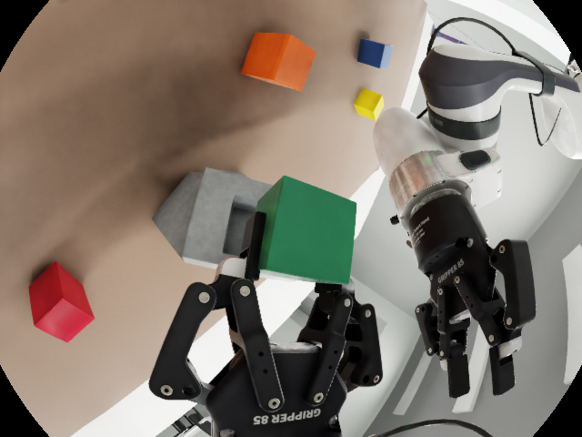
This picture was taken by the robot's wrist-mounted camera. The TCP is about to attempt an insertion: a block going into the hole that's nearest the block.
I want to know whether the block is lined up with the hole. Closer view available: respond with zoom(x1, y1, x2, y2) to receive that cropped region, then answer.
zoom(170, 160, 340, 330)
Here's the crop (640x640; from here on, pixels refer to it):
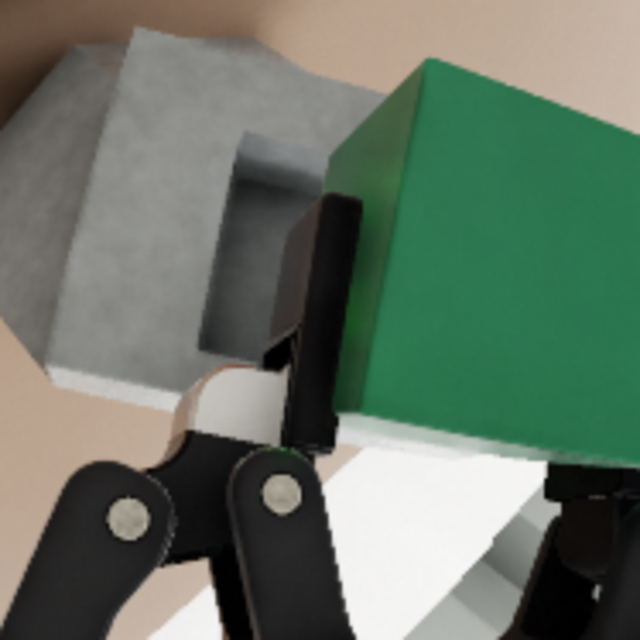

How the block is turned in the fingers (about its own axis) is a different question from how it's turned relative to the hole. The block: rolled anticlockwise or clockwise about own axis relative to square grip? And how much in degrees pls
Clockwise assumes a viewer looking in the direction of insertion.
Clockwise, 1°

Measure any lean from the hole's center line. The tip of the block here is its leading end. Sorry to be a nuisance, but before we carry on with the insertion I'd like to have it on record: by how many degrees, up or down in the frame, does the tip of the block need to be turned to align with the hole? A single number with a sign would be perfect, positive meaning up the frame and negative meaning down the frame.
-6°

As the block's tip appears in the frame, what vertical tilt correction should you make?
Tip tilted down

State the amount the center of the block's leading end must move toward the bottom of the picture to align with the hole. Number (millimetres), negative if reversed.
-16

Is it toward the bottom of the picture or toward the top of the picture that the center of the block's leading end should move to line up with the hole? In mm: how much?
Up, 16 mm

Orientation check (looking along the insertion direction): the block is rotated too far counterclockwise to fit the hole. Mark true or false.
False

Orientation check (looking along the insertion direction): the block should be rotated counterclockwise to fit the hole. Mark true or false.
True

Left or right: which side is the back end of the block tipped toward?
Right
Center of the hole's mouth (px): x=330, y=261
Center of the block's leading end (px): x=424, y=310
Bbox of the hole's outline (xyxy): [196, 130, 448, 394]
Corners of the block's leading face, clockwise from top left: x=329, y=153, x=552, y=222, x=518, y=460, x=273, y=413
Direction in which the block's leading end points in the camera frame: [-0.41, 0.21, 0.89]
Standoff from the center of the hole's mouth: 29 mm
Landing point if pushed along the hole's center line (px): x=377, y=340
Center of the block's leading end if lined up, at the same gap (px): x=369, y=219
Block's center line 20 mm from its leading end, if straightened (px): x=467, y=284
